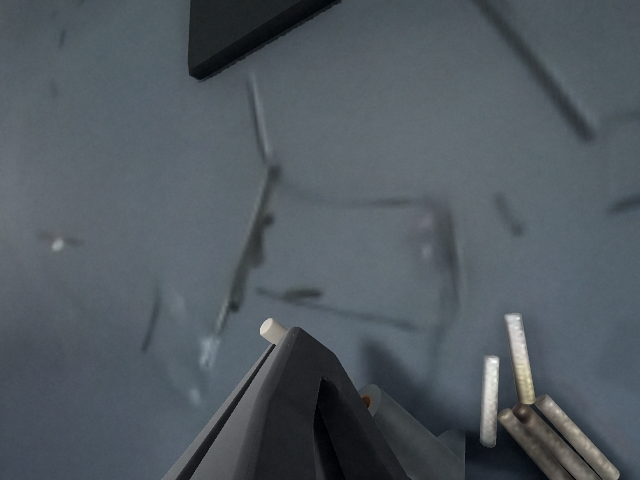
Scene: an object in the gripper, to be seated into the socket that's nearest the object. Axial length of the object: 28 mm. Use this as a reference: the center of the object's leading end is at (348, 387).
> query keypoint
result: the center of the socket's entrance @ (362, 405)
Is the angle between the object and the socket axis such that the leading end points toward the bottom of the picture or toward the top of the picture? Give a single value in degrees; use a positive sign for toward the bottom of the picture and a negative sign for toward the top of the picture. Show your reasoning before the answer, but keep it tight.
Leading end at (348, 387)
20 mm back along its center line: (290, 344)
If it were straight, that would be at (291, 338)
The difference has a component of 4.8 px toward the bottom of the picture
At about 4.38 px/mm, that's 4.8 / 4.38 = 1.1 mm
Its tail end leans asin(1.1 / 20) = 3° that way, so its leading end points toward the top of the picture
So: -3
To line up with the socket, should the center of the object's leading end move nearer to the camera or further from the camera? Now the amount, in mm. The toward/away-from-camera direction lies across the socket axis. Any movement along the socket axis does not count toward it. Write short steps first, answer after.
Leading end at (348, 387), socket at (362, 405)
Gap along the axis ≈ 12.6 mm
Pushed straight in, it lands at (381, 416)
Its miss has a component of 21.5 px nearer to the camera
Scale that way ≈ 2.28 px/mm
Offset = 21.5 / 2.28 = 9.4 mm
So: further, 9.4 mm
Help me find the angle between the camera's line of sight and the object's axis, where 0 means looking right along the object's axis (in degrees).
54 degrees
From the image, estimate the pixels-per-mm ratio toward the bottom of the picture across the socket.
3.7
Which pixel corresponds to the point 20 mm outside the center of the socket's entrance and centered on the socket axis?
(312, 362)
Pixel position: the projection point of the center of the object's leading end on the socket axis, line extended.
(331, 379)
